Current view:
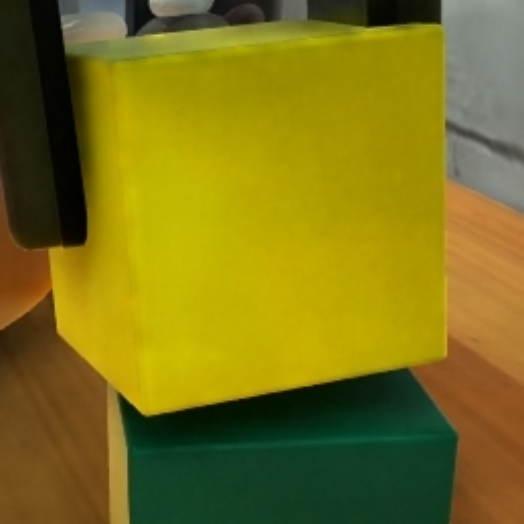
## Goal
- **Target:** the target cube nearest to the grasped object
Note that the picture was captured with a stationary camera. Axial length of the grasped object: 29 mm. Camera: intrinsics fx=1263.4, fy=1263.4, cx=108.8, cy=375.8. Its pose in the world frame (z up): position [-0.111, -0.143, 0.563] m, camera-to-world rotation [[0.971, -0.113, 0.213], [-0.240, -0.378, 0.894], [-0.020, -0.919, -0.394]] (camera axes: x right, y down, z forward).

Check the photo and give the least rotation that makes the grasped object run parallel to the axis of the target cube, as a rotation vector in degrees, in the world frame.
[6, 3, 0]
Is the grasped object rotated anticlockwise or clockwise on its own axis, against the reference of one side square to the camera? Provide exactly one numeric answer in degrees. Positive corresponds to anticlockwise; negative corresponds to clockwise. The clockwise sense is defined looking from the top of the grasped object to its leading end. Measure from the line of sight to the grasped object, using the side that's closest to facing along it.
21.5
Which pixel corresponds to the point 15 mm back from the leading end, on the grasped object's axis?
[228, 194]
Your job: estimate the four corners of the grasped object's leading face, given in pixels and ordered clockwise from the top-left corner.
[56, 335], [309, 293], [449, 361], [143, 419]
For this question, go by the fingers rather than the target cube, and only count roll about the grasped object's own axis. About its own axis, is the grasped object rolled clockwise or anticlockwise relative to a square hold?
anticlockwise
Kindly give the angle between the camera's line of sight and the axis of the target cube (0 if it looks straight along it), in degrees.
66.9
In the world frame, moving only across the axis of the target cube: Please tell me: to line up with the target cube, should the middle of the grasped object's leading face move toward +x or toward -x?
+x
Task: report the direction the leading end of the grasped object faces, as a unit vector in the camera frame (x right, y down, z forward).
[0.09, 0.95, 0.31]
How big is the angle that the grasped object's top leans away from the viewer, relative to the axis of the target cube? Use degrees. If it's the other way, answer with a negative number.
4.6
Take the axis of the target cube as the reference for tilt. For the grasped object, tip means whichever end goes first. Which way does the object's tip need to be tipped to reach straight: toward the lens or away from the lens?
Away from the lens, by 4.6°.
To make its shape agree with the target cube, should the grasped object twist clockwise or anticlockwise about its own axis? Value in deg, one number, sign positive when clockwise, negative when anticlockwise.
13.2
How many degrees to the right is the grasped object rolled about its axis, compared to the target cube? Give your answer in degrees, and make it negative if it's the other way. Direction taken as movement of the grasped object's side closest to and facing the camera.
13.2
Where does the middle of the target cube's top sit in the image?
[265, 375]
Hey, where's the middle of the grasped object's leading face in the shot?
[237, 347]
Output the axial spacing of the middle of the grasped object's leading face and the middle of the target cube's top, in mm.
2.8
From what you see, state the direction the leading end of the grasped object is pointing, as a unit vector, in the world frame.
[0.04, -0.10, -0.99]
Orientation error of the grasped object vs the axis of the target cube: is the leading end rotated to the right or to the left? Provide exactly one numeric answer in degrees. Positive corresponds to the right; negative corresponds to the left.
4.4
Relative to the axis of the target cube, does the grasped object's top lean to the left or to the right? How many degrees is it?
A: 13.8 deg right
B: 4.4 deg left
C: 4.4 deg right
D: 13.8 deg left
B
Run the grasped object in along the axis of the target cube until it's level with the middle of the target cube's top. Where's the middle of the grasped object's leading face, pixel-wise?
[237, 373]
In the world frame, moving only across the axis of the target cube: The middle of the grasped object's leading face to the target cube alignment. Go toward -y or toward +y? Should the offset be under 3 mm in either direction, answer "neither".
neither
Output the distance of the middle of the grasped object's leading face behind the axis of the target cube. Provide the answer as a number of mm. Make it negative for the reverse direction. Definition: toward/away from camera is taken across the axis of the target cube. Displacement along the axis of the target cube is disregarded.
0.1
